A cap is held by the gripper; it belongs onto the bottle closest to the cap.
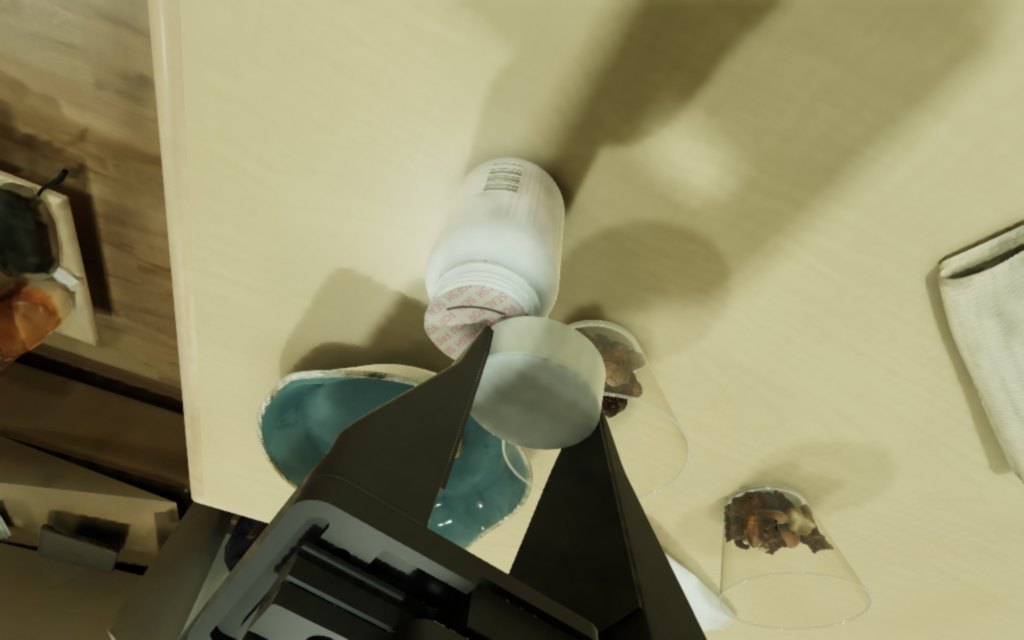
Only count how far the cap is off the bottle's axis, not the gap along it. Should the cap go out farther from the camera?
No
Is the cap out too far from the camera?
Yes
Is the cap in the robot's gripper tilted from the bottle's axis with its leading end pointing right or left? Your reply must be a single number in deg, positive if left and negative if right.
-6.9
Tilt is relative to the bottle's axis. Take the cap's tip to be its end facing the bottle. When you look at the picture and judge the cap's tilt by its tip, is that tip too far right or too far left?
The tip is too far right.
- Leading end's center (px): (538, 367)
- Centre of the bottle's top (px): (479, 331)
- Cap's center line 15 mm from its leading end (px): (529, 401)
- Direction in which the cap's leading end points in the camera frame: [0.24, -0.62, 0.75]
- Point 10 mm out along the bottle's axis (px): (474, 352)
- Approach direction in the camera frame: [0.12, -0.65, 0.75]
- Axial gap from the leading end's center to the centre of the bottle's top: 5.3 mm
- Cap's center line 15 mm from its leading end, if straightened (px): (535, 402)
